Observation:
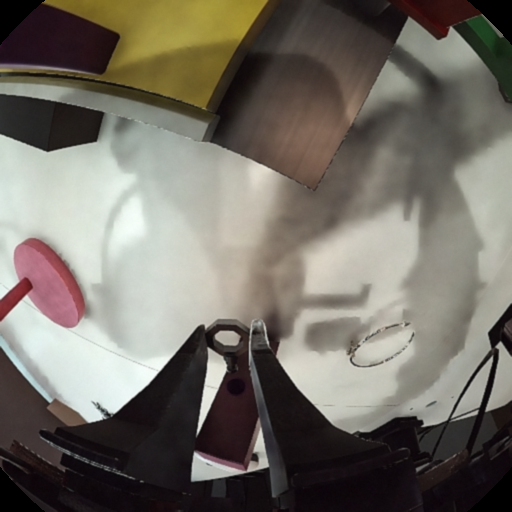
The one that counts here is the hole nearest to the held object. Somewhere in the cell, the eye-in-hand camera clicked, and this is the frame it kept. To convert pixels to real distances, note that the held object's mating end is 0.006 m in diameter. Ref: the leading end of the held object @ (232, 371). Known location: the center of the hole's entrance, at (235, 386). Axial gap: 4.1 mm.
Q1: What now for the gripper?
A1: Tilt the held object's tail end 2° left and 6° closer to the camera, pivoting on its leading end. Move the held object 7.4 mm closer to the camera. Then slide it straight in.
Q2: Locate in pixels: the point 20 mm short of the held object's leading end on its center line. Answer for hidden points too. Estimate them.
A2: (229, 347)
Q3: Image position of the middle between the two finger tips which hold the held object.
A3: (228, 334)
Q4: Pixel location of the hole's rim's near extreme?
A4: (237, 394)
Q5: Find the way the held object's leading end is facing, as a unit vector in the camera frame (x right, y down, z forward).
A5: [0.01, 0.92, 0.39]
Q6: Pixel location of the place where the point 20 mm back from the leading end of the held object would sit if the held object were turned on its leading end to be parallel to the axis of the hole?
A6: (228, 350)
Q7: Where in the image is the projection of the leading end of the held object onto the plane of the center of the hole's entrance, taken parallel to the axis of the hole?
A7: (233, 375)
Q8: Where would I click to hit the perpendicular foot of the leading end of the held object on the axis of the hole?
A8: (235, 382)
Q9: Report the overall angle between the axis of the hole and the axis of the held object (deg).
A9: 7
